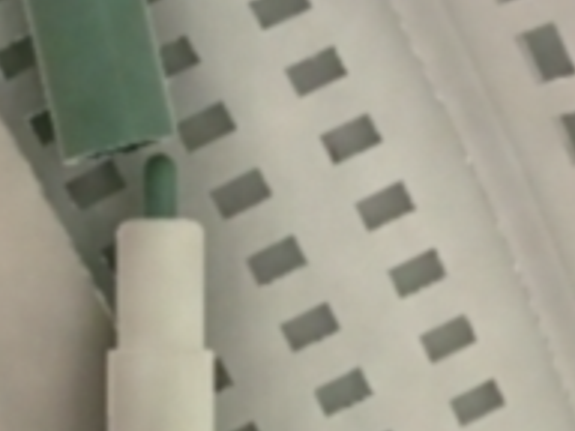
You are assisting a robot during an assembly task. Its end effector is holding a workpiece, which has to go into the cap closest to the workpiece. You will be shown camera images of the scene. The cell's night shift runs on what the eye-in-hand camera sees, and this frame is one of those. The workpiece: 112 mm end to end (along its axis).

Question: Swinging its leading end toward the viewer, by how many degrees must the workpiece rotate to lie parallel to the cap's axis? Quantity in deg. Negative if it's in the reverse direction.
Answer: 5
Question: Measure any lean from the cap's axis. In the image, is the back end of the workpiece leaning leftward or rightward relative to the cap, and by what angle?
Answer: Leftward, 13°
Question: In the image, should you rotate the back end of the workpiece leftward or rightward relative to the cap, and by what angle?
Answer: Rightward, 13°
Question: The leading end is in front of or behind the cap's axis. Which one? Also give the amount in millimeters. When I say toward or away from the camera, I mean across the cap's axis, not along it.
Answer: Unclear from this view: somewhere between 4.0 mm in front and 15.0 mm behind. I'd look again from closer, or from another side.
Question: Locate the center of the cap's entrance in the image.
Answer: (120, 149)
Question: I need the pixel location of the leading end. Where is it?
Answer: (160, 154)
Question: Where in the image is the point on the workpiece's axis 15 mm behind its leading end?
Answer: (160, 281)
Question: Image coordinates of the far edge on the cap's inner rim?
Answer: (121, 152)
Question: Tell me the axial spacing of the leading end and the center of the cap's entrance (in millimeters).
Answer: 1.6 mm
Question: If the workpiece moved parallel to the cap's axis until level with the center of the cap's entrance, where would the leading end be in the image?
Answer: (157, 140)
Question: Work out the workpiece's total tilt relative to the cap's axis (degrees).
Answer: 14°
